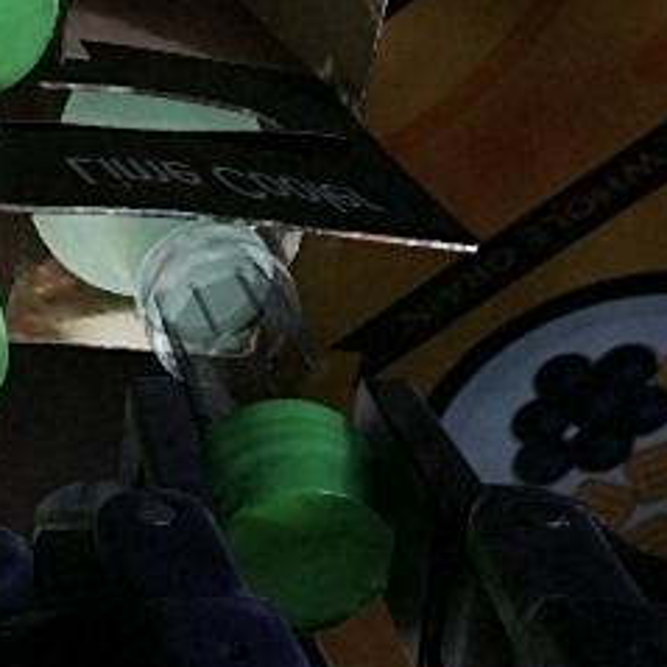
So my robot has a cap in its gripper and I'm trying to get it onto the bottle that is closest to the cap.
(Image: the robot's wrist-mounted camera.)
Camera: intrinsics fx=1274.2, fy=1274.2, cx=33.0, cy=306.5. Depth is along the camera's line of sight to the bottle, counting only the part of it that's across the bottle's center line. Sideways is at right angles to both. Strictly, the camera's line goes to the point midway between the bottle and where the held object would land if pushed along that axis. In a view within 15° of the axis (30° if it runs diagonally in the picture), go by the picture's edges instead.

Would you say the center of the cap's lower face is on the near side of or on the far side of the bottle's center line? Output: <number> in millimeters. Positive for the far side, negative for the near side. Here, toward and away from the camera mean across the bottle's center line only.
-8.1
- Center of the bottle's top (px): (252, 371)
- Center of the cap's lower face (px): (272, 472)
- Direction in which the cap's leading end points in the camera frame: [-0.01, -0.55, 0.83]
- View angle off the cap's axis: 42 degrees
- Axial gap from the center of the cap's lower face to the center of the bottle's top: 30.6 mm
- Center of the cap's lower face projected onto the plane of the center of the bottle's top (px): (208, 347)
